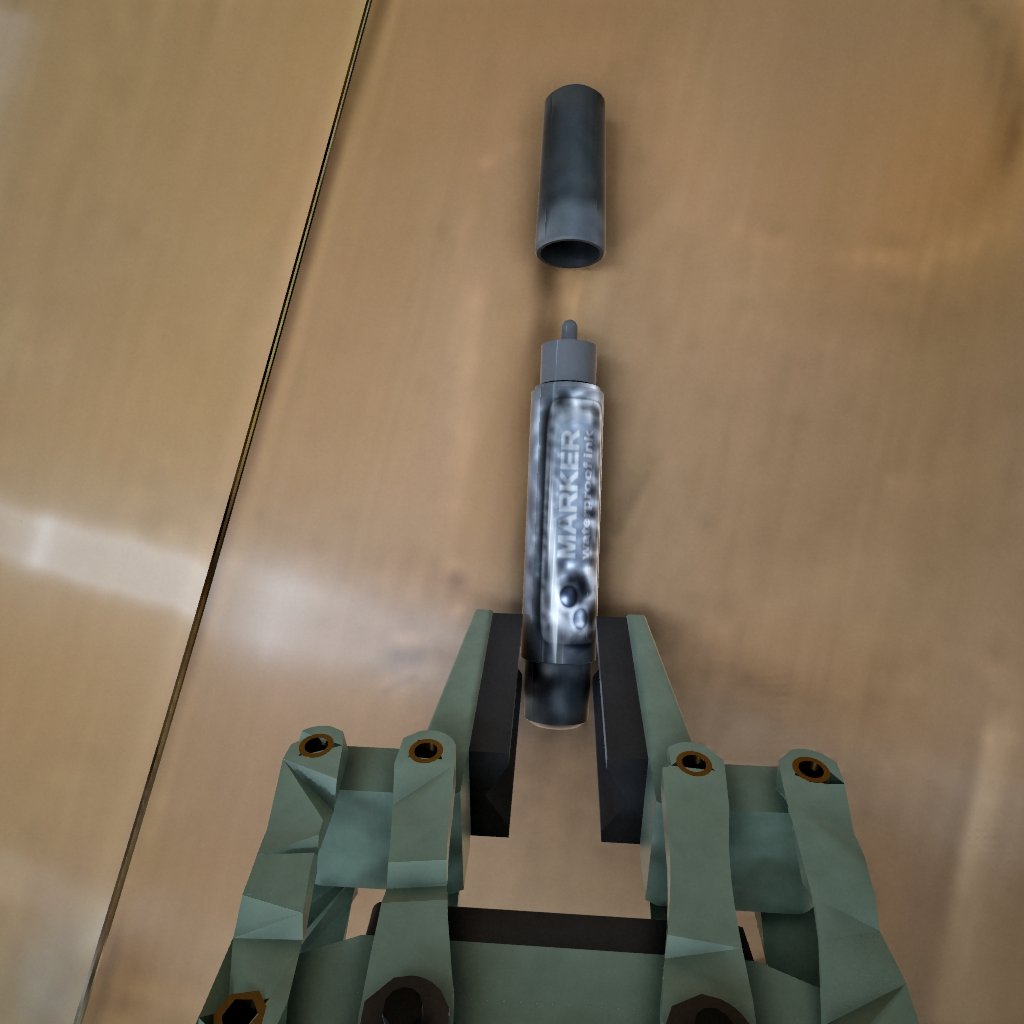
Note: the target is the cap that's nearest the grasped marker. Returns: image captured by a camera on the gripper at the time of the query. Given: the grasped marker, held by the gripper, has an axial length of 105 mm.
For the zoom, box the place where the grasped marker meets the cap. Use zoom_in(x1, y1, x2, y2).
zoom_in(400, 110, 760, 470)
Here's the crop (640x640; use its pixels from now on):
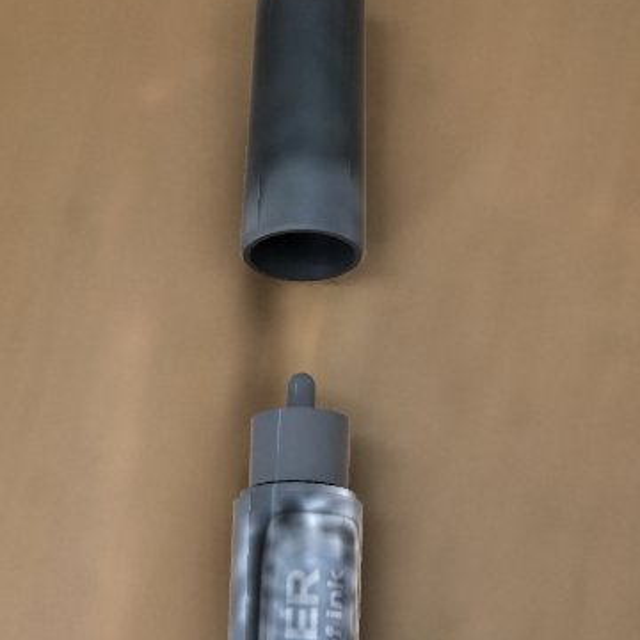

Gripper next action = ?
Shift the grasped marker 0.5 mm to the left and 3.0 mm away from the viewer. Then push it straight in.

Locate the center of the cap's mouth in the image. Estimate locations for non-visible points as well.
(302, 256)

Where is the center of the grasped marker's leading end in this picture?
(302, 372)

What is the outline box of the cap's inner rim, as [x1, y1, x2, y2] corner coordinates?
[250, 232, 355, 279]

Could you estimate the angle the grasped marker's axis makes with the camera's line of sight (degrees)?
72.1

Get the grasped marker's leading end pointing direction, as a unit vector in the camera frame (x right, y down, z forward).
[0.04, -1.00, 0.04]

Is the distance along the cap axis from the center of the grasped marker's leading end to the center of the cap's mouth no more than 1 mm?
no

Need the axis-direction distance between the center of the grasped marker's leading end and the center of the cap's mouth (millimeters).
19.2

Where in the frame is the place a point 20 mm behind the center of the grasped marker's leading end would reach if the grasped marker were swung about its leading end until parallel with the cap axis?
(298, 505)

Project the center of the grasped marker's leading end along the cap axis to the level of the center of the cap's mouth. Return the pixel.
(306, 247)
